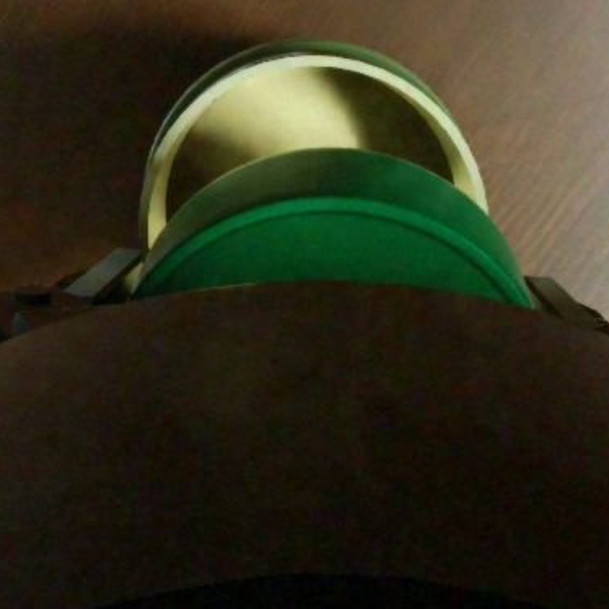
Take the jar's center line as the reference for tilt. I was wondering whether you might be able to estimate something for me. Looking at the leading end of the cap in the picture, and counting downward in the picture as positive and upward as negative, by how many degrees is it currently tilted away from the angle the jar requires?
-9°
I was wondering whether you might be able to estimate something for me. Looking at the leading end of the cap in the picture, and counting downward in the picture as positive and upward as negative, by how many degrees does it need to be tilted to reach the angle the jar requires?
+9°
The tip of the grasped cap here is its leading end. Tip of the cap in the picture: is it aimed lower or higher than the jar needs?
higher
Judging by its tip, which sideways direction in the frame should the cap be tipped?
Left
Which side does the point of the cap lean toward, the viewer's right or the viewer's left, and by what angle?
The viewer's right, 4°
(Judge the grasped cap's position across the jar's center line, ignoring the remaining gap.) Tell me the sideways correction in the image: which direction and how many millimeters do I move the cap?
Left, 2.3 mm
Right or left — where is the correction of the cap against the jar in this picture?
Left
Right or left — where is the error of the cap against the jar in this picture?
Right
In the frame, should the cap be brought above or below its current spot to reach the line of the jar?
Above
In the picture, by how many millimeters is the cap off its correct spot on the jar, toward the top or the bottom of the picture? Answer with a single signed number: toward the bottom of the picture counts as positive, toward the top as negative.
+17.0 mm
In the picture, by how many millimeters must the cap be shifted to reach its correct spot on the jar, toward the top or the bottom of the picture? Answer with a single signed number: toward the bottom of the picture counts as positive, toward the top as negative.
-17.0 mm
